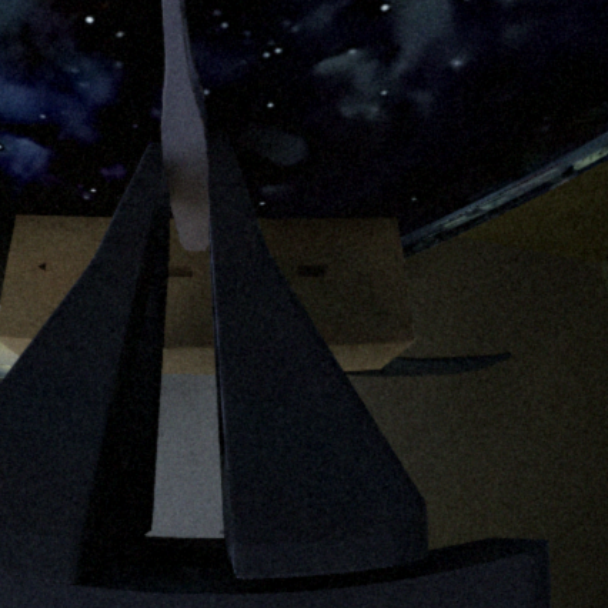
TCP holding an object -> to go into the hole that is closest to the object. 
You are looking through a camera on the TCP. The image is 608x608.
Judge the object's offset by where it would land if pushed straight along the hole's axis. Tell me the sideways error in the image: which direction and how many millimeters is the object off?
Right, 6 mm

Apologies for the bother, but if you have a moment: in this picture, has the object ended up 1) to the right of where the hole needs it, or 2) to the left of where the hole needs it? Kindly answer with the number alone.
1

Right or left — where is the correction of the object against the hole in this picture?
Left

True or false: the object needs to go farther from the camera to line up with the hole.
False

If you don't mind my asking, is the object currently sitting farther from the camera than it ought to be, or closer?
farther

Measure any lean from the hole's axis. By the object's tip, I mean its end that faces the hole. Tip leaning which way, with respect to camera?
Away from the camera.
